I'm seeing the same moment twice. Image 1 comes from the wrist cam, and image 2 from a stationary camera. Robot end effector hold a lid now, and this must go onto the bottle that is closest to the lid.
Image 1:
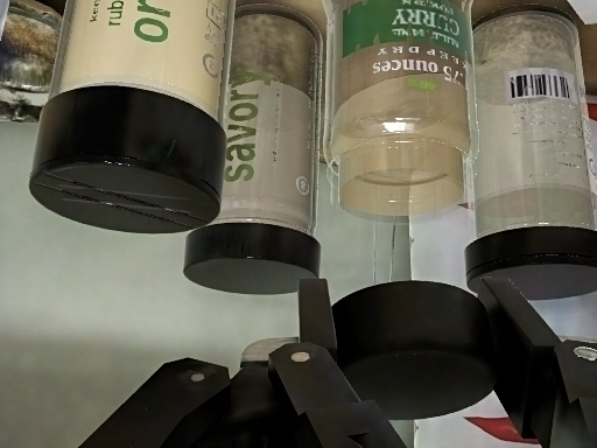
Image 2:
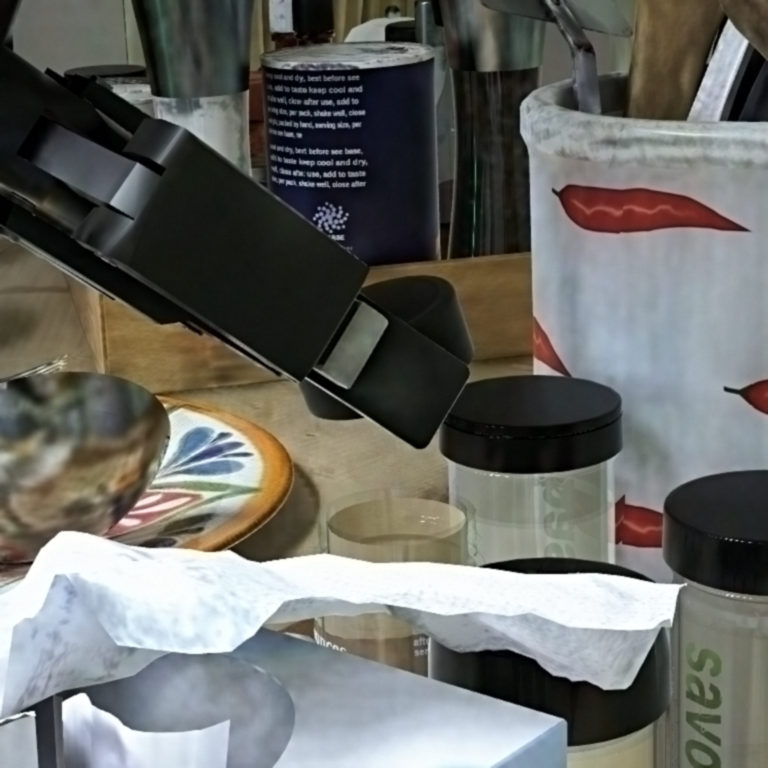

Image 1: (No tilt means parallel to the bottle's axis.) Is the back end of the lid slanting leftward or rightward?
It slants rightward.

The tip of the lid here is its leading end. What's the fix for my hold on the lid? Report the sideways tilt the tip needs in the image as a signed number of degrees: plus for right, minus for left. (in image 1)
5°

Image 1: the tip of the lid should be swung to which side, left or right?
right

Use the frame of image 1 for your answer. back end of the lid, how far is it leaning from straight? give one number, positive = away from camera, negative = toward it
-17°

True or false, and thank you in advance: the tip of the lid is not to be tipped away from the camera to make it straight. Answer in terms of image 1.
True

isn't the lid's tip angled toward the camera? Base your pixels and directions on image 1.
no
